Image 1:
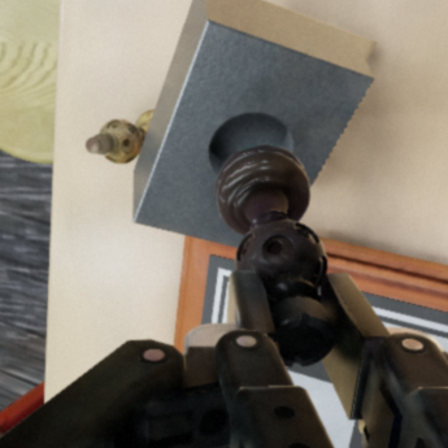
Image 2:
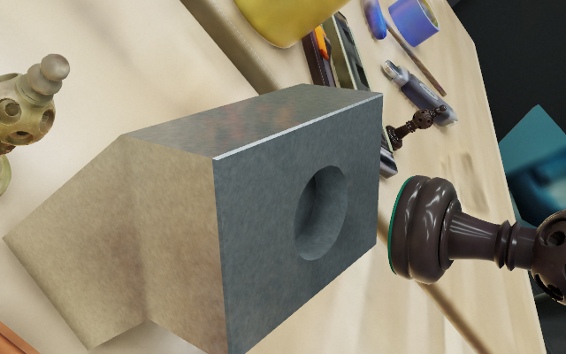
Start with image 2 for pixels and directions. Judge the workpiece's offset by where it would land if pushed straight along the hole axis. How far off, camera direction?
2.6 mm too far from the camera.

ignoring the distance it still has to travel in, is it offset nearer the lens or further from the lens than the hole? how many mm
further from the lens, 2.6 mm

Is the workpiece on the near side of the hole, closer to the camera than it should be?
No

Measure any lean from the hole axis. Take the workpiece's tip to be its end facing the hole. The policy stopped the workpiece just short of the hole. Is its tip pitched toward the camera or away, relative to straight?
Its tip is pitched toward the camera.

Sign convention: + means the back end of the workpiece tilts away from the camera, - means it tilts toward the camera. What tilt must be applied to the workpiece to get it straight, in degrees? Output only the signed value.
-3.5

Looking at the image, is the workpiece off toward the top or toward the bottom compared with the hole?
It's off toward the top of the image.

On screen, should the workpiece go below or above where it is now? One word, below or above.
below

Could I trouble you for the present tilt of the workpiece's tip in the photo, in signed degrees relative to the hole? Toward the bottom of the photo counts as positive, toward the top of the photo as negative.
+5.3°

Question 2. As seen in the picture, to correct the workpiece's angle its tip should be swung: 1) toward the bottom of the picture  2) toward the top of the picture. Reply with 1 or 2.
2
